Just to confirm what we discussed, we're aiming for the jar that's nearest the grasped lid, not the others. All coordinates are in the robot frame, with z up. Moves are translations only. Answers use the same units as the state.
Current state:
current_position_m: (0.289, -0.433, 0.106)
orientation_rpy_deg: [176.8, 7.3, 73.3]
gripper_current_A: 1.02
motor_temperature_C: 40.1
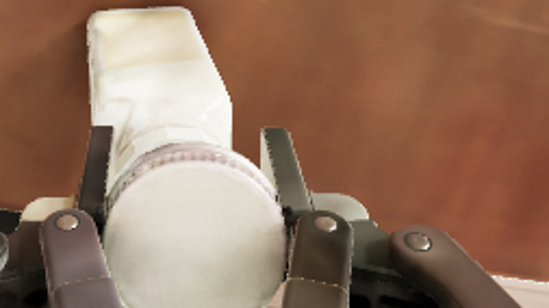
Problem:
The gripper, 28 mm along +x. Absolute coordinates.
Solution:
(0.317, -0.433, 0.106)

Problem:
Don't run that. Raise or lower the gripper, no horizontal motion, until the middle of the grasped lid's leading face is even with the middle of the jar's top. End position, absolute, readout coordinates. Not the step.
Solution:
(0.289, -0.433, 0.069)
